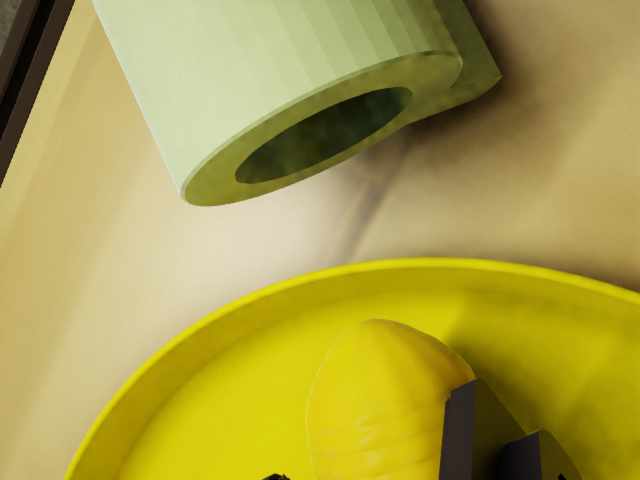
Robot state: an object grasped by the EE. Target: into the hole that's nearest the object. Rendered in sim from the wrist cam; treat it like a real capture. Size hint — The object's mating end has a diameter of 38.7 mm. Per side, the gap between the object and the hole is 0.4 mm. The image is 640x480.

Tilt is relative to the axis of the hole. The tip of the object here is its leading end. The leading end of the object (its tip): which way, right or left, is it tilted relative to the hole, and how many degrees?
Right, 7°

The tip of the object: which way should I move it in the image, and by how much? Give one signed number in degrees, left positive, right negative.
7°

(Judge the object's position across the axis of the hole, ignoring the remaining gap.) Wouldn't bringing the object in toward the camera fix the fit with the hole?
Yes

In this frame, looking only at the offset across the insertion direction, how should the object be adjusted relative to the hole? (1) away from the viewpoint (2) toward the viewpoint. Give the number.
2

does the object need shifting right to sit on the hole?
yes

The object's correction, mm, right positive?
9.1 mm

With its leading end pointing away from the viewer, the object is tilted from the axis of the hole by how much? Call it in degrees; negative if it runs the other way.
-2
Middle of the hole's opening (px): (324, 138)
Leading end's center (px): (362, 321)
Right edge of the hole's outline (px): (412, 95)
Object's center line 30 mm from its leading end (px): (410, 462)
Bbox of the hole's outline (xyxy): [235, 86, 411, 183]
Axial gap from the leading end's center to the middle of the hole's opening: 0.0364 m
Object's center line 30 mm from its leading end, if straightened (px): (427, 457)
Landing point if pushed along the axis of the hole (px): (287, 164)
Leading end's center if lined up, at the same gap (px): (403, 302)
